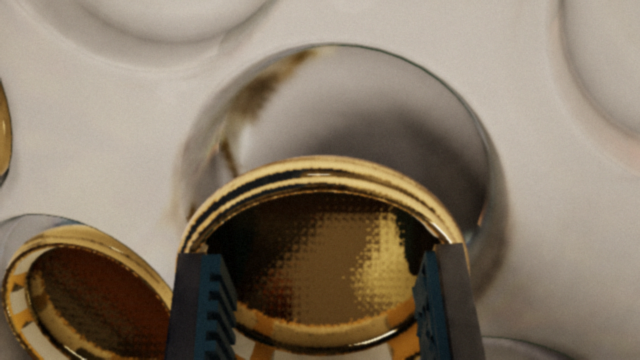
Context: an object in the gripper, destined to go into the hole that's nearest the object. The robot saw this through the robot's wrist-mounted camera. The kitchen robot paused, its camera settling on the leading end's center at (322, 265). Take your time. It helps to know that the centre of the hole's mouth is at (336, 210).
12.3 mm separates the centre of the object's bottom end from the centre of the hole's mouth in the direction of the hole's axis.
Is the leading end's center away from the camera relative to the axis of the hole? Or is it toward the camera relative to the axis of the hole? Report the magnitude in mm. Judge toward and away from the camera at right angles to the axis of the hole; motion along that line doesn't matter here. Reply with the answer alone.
away, 8.3 mm
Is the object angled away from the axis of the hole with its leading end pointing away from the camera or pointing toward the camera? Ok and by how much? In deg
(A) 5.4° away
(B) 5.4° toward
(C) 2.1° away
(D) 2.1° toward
B
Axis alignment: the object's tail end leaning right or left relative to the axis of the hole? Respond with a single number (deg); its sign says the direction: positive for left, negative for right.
-15.1
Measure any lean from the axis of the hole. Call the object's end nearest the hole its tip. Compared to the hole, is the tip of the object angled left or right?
Left.
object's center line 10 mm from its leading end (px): (322, 297)
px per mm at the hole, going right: 4.0
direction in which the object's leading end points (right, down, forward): [-0.01, -0.59, 0.81]
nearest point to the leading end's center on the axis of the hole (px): (326, 236)
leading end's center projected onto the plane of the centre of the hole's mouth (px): (332, 238)
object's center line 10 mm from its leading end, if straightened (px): (312, 290)
